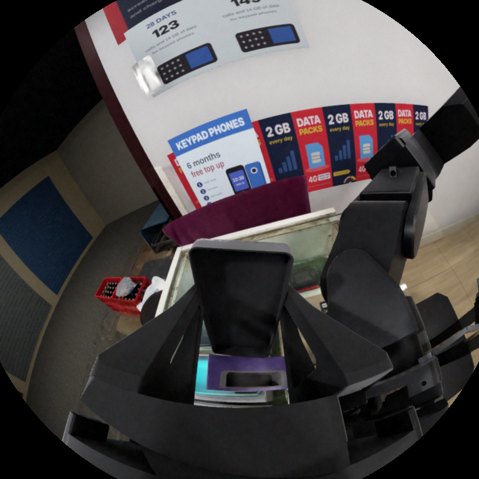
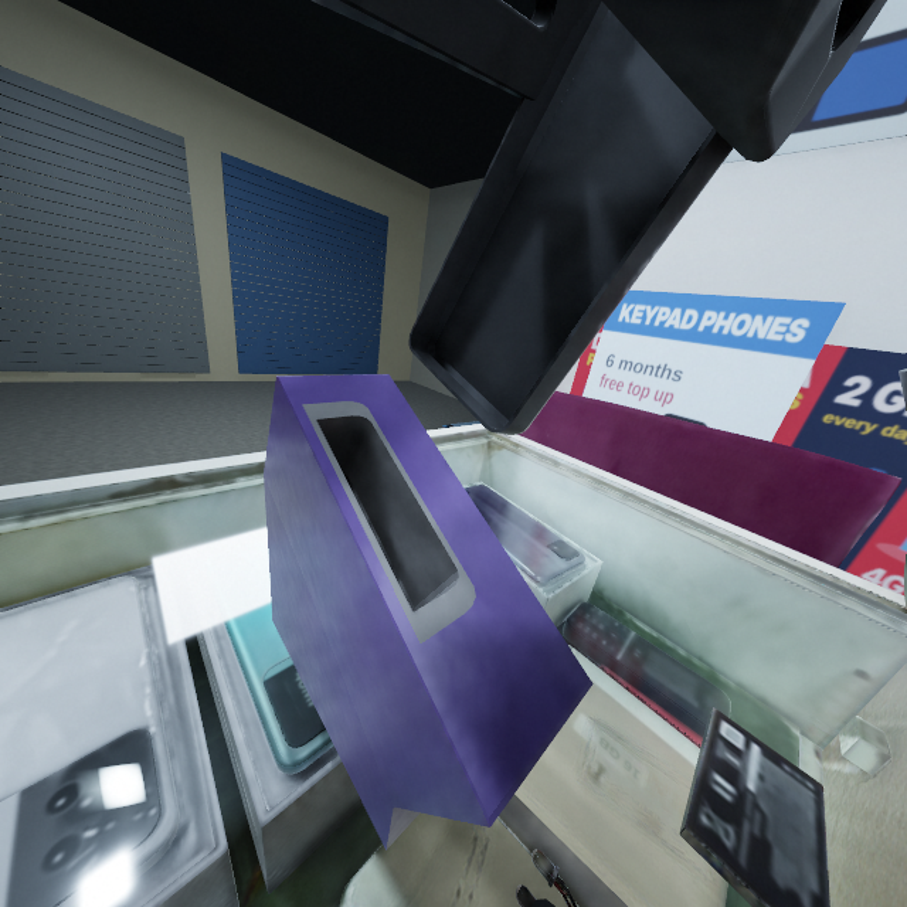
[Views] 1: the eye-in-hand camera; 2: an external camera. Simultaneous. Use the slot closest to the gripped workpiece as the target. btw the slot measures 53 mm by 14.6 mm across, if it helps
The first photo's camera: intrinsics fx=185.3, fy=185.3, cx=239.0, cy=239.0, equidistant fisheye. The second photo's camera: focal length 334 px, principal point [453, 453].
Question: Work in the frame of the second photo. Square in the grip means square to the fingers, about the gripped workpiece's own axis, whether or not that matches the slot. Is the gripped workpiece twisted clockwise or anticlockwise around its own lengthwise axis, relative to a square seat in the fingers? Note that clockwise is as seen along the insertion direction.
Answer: clockwise

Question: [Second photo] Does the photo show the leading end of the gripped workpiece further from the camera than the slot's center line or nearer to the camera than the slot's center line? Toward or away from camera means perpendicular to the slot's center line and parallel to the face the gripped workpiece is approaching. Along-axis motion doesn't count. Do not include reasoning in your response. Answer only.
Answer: further

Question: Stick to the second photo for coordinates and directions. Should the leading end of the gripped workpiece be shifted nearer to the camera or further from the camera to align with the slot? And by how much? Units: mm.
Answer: 29.6 mm nearer

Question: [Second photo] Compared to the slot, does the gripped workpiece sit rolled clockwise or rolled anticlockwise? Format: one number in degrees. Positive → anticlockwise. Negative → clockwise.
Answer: -7

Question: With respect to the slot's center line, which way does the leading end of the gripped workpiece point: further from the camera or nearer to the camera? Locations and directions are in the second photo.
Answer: nearer

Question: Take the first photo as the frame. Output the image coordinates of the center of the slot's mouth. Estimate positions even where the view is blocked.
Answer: [254, 379]

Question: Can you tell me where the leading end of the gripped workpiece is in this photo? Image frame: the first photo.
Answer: [240, 352]

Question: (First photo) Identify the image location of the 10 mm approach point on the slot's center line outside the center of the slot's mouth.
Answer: [257, 379]

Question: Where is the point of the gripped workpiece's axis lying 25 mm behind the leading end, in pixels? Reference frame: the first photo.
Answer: [240, 339]

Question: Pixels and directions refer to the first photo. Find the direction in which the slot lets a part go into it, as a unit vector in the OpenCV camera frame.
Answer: [-0.17, 0.71, 0.68]

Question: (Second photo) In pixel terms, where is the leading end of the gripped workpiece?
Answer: [456, 389]

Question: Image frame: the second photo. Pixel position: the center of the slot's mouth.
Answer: [385, 495]

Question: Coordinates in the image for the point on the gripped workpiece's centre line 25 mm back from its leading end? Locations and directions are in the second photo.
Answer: [506, 303]

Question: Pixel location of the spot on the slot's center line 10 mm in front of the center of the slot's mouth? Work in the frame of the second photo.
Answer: [399, 471]

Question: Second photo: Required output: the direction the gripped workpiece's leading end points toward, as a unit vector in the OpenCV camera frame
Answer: [-0.49, 0.76, 0.42]

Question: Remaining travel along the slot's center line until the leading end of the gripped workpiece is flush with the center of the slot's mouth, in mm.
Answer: 17.9 mm

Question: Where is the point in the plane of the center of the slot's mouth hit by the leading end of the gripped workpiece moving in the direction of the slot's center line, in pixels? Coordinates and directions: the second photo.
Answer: [430, 431]

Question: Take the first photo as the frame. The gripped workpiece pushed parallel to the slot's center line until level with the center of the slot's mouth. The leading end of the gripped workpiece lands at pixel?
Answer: [237, 355]

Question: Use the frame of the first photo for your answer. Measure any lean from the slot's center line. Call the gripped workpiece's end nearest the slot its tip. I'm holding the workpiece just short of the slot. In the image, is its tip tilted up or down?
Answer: Down

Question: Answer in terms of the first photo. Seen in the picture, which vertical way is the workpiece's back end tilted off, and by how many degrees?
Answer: Up, 13°
